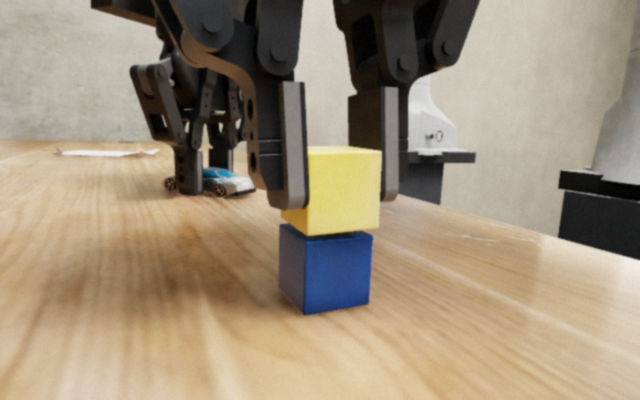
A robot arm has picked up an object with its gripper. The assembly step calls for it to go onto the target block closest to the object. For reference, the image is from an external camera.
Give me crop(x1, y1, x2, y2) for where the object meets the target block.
crop(230, 120, 430, 320)
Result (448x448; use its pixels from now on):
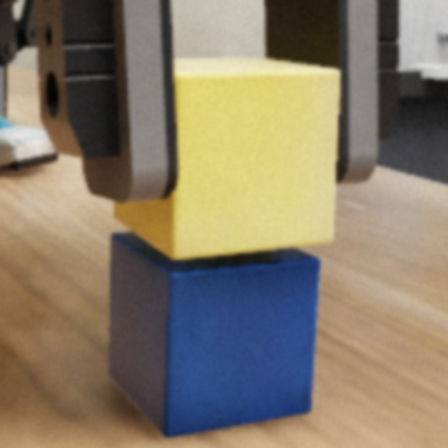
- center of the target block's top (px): x=211, y=244
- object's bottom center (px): x=218, y=231
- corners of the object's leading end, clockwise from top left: x=112, y=219, x=254, y=206, x=334, y=244, x=172, y=261
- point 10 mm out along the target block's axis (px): x=214, y=182
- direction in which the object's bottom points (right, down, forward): [-0.02, 0.98, 0.20]
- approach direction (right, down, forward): [-0.04, 0.98, 0.18]
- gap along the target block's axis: 3 mm
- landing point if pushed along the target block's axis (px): x=217, y=248
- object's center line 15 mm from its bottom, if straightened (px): x=222, y=135

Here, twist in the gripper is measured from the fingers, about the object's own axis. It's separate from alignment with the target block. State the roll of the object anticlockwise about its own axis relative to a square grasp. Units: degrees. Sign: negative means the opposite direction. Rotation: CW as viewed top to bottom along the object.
-1

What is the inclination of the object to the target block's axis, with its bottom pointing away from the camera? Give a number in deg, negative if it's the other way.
1

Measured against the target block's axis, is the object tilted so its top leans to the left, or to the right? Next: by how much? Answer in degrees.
left, 1°

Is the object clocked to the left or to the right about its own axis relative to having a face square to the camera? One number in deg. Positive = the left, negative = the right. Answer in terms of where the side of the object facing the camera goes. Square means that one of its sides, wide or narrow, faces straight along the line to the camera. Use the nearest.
-25
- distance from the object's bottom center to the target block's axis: 3 mm
